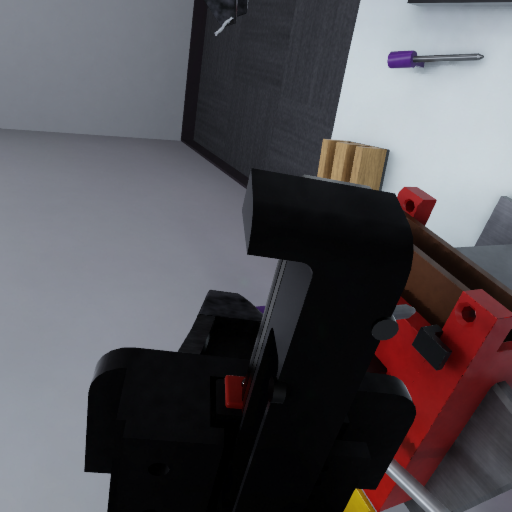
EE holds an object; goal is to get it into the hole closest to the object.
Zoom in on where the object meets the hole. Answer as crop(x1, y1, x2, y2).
crop(382, 200, 512, 330)
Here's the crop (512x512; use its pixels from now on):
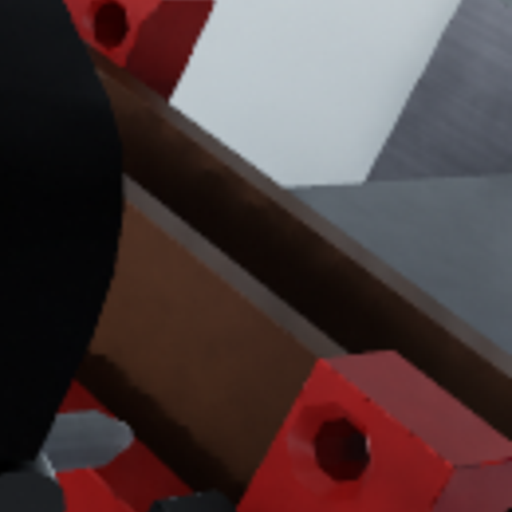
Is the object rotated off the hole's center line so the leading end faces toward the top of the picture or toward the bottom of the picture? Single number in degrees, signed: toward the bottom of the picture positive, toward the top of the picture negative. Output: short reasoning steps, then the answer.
Leading end at [126, 434]
10 mm back along its center line: [56, 443]
If it were straight, that would be at [57, 444]
The difference has a component of 1.2 px toward the top of the picture
At about 9.57 px/mm, that's 1.2 / 9.57 = 0.1 mm
Its tail end leans asin(0.1 / 10) = 1° that way, so its leading end points toward the bottom of the picture
=> 1
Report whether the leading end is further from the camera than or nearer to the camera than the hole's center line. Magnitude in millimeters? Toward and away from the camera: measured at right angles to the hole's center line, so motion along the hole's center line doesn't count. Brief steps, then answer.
Leading end at [126, 434], hole at [329, 452]
Gap along the axis ≈ 33.8 mm
Pushed straight in, it lands at [336, 405]
Its miss has a component of 17.4 px nearer to the camera
Scale that way ≈ 7.18 px/mm
Offset = 17.4 / 7.18 = 2.4 mm
=> 2.4 mm nearer
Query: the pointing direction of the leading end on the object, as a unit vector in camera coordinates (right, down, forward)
[0.89, -0.04, 0.45]
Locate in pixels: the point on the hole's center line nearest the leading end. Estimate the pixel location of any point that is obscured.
[120, 485]
